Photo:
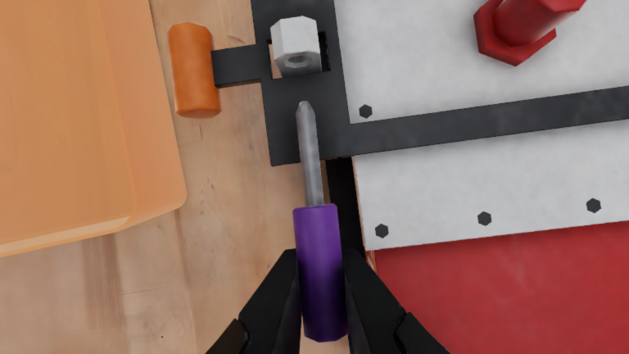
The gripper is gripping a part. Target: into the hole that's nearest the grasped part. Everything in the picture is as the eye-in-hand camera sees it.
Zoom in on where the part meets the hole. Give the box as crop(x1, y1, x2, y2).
crop(200, 0, 390, 190)
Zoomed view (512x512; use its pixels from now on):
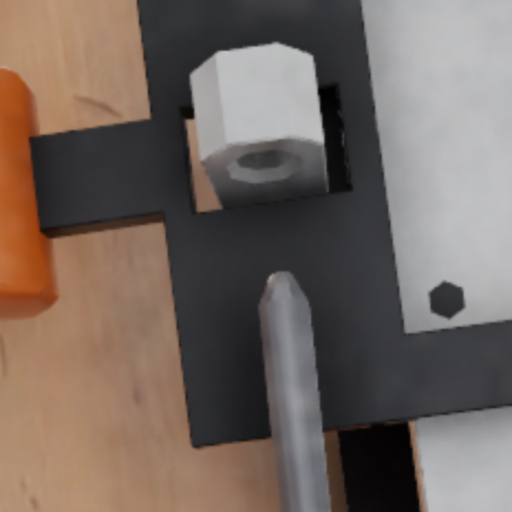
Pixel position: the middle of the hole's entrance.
(265, 166)
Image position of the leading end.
(281, 274)
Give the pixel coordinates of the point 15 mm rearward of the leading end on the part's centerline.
(293, 395)
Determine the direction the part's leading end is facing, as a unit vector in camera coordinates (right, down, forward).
[-0.10, -0.99, 0.07]
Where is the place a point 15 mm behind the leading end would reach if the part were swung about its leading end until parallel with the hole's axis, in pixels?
(296, 395)
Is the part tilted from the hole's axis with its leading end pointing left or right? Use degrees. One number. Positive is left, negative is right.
-1
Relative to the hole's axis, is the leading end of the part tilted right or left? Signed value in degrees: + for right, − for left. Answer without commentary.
+1
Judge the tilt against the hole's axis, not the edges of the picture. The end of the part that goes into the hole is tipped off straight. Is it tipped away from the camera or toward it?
away
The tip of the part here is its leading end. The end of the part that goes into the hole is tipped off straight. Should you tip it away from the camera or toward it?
toward
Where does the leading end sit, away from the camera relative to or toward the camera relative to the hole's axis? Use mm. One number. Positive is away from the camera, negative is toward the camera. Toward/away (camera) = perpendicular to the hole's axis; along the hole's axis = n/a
-8
